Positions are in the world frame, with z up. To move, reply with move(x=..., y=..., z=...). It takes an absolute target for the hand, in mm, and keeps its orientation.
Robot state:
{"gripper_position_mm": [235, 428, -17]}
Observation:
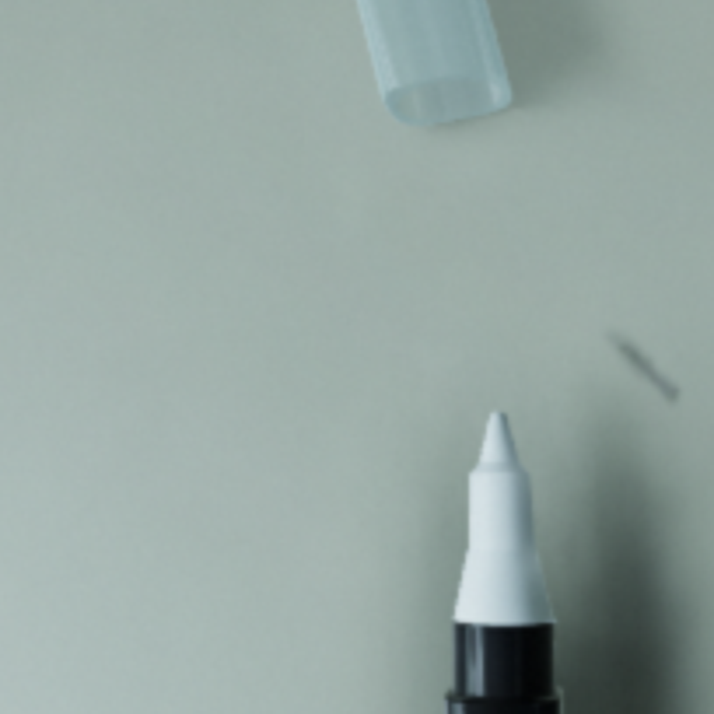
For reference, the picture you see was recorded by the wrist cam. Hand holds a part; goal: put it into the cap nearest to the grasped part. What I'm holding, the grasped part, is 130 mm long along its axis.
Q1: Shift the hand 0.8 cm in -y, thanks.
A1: move(x=235, y=420, z=-17)
